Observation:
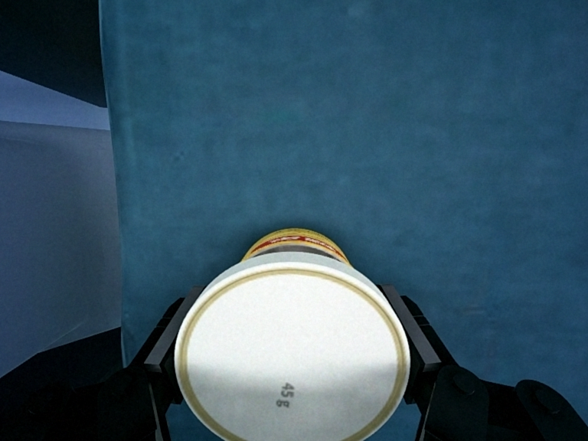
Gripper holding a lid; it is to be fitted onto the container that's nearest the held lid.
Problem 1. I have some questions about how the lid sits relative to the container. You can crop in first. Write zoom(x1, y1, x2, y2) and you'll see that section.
zoom(100, 111, 430, 441)
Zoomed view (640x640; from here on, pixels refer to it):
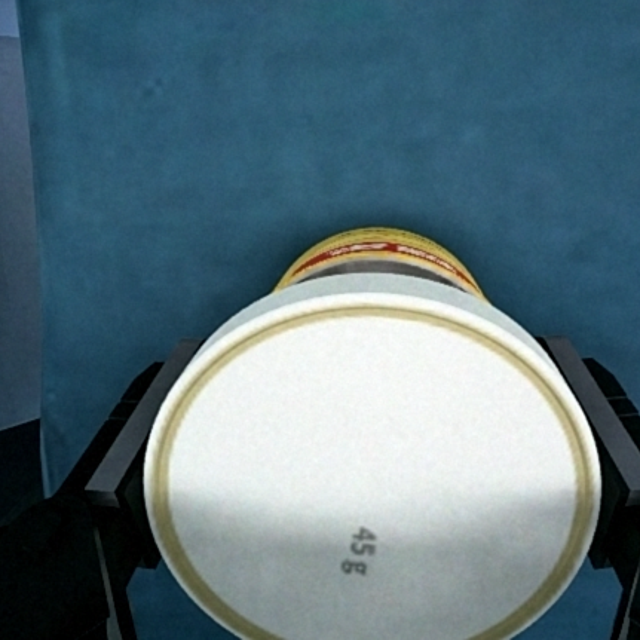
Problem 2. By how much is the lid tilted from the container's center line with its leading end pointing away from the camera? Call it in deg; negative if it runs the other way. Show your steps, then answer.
Leading end at (371, 467)
10 mm back along its center line: (370, 512)
If it were straight, that would be at (370, 507)
The difference has a component of 5.0 px away from the camera
At about 5.51 px/mm, that's 5.0 / 5.51 = 0.9 mm
Its back end leans asin(0.9 / 10) = 5° that way, so its leading end points towards the camera
Answer: -5
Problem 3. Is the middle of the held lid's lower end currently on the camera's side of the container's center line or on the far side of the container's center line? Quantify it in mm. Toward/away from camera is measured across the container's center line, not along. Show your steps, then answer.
Leading end at (371, 467), container at (375, 397)
Gap along the axis ≈ 30.7 mm
Pushed straight on, it lands at (374, 384)
Its miss has a component of 13.2 px towards the camera
Scale that way ≈ 3.84 px/mm
Offset = 13.2 / 3.84 = 3.4 mm
Answer: camera's side, 3.4 mm
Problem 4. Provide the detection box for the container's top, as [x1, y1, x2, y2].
[228, 255, 525, 528]
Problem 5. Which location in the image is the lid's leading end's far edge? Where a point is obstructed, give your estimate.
(366, 626)
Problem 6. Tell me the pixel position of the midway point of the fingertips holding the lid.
(373, 353)
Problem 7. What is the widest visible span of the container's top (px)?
297 px
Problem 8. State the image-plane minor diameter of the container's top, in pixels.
272 px
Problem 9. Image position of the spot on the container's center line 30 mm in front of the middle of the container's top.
(373, 481)
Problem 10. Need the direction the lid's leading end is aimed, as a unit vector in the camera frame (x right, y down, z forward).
[0.02, -0.24, 0.97]
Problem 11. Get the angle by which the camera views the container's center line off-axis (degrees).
29 degrees
